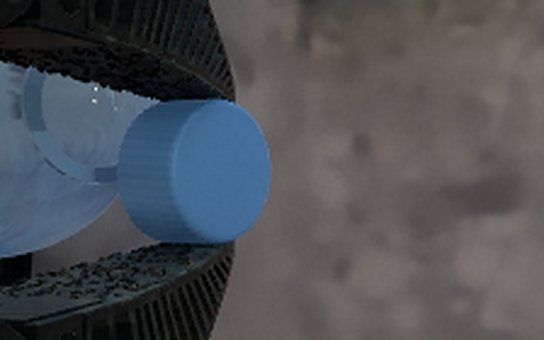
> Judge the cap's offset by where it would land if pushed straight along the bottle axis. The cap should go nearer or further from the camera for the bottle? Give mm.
Nearer, 3.0 mm.

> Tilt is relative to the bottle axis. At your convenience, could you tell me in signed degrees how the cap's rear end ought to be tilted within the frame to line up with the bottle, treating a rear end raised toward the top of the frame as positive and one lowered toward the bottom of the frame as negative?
+6.0°

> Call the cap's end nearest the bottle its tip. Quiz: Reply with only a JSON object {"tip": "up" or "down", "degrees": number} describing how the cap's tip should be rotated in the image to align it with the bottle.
{"tip": "down", "degrees": 6.0}

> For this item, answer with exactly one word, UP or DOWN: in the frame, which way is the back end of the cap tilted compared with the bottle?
DOWN

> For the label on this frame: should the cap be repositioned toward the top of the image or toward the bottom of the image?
Top

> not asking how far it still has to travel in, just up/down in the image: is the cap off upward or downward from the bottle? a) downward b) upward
a

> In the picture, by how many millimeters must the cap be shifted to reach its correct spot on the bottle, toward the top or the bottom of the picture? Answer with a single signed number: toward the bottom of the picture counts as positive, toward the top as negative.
-15.9 mm

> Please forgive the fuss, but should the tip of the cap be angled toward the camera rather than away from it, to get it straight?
No
